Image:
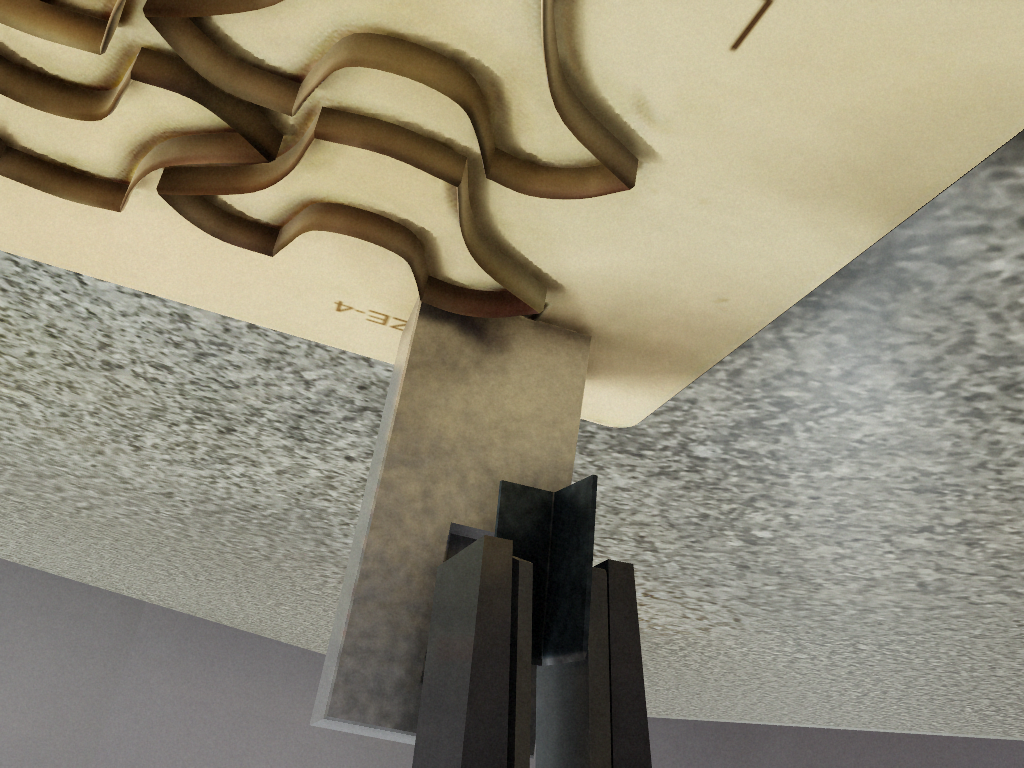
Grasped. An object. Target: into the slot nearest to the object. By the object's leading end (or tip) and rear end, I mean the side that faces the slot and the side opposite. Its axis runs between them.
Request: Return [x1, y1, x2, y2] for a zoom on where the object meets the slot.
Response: [310, 408, 670, 768]
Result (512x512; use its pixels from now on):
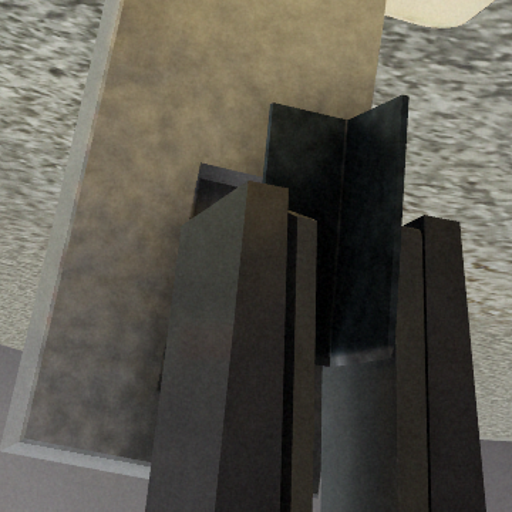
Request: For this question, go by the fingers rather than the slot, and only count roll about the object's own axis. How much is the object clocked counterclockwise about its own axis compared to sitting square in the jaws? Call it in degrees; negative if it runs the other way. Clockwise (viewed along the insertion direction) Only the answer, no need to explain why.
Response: -1
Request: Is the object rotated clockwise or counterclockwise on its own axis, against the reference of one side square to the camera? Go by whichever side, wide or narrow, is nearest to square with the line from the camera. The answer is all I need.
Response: clockwise
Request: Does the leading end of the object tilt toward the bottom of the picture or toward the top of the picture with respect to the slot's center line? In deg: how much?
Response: up, 1°
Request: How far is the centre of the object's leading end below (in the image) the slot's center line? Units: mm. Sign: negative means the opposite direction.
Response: 0.4
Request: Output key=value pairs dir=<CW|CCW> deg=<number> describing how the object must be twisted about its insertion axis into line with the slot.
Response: dir=CW deg=4
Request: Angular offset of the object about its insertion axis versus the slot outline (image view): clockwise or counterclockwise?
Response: counterclockwise
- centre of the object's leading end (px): (300, 232)
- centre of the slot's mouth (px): (229, 283)
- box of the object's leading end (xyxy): [245, 104, 350, 368]
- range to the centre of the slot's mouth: 17.0 cm
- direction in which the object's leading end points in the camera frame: [-0.44, 0.32, 0.84]
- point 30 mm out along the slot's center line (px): (301, 238)
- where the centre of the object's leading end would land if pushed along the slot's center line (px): (216, 286)
